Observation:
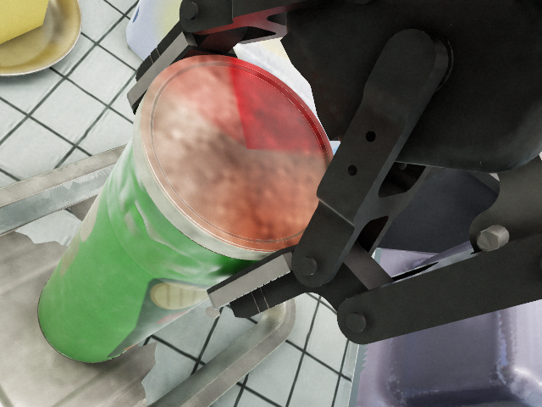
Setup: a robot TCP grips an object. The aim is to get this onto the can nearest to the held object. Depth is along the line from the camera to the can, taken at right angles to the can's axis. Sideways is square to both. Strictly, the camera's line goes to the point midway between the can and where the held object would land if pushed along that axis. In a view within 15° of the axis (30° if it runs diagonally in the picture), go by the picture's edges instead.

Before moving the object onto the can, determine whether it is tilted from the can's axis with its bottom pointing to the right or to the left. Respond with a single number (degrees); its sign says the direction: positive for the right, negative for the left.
0
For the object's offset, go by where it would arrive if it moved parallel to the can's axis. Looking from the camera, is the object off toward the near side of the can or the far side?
Near side
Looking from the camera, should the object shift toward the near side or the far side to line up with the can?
Far side
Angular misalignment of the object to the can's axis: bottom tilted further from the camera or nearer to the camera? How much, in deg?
0 degrees
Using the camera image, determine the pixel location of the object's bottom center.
(238, 157)
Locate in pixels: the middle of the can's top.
(233, 166)
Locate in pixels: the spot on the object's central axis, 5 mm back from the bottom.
(245, 150)
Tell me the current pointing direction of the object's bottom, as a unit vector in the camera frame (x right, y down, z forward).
[-0.51, 0.40, 0.76]
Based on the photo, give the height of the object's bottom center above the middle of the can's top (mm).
9 mm
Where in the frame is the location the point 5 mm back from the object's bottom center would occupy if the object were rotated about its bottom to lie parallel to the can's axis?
(245, 150)
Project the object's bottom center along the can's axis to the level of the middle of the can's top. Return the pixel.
(226, 170)
